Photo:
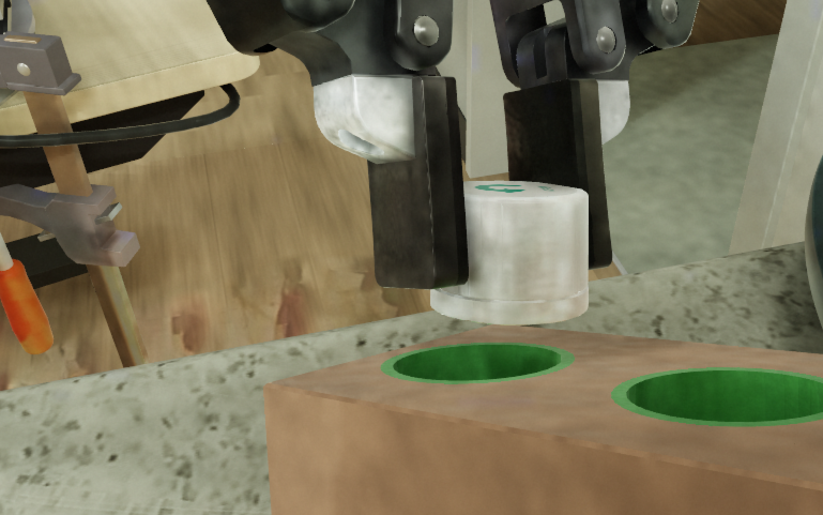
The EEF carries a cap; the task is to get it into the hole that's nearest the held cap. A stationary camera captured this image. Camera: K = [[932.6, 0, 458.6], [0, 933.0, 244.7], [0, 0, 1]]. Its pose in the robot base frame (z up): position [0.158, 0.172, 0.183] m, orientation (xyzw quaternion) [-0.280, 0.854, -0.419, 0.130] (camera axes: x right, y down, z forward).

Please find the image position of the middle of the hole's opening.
[477, 361]

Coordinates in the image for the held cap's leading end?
[508, 305]

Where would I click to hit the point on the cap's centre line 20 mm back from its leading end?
[511, 203]

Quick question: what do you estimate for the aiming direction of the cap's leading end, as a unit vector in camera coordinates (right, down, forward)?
[-0.02, 0.98, 0.18]

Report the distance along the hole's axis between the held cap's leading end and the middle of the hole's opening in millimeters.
10 mm

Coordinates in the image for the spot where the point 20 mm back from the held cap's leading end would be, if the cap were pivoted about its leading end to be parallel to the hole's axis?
[504, 202]

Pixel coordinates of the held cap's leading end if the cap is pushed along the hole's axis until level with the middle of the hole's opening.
[511, 353]

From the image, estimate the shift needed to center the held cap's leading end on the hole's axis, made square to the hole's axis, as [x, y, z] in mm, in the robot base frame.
[2.5, 8.0, 2.8]

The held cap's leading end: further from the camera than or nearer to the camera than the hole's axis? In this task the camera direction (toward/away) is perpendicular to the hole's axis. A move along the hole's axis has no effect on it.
Further

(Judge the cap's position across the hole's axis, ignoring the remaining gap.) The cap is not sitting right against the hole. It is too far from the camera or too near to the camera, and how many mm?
Too far from the camera, by 6 mm.

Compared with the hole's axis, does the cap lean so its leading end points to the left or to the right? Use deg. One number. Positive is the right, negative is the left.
-3.7

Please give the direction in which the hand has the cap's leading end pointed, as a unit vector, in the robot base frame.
[-0.27, 0.38, -0.89]

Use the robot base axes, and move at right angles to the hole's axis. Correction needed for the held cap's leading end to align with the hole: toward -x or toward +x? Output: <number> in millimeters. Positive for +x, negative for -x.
3

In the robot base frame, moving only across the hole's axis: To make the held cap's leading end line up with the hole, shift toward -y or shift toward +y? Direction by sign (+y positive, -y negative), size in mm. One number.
8
